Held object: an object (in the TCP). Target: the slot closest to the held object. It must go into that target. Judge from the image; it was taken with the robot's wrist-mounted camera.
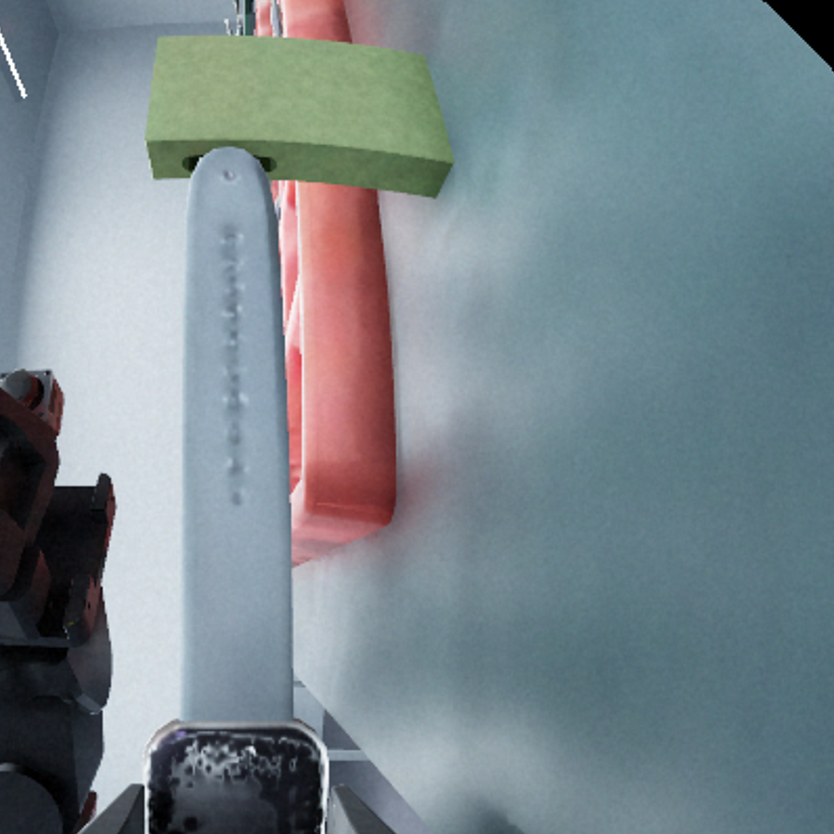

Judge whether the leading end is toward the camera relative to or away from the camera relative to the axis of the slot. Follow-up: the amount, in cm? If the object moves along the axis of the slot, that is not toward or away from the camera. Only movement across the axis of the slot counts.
1.12 cm toward
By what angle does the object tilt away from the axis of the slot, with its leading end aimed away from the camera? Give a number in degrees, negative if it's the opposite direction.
1
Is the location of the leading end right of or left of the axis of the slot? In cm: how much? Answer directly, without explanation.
0.02 cm left
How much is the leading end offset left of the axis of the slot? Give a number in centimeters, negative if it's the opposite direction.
0.02
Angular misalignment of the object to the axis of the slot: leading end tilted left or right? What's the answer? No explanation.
Left
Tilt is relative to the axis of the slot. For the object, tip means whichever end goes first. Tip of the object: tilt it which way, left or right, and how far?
2° to the right
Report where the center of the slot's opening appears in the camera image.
(229, 163)
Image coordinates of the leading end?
(228, 149)
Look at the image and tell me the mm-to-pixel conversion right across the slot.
3.9
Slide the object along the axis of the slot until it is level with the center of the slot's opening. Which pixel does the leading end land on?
(229, 134)
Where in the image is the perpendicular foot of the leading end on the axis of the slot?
(229, 177)
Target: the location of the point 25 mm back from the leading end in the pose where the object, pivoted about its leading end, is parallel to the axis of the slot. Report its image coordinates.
(227, 223)
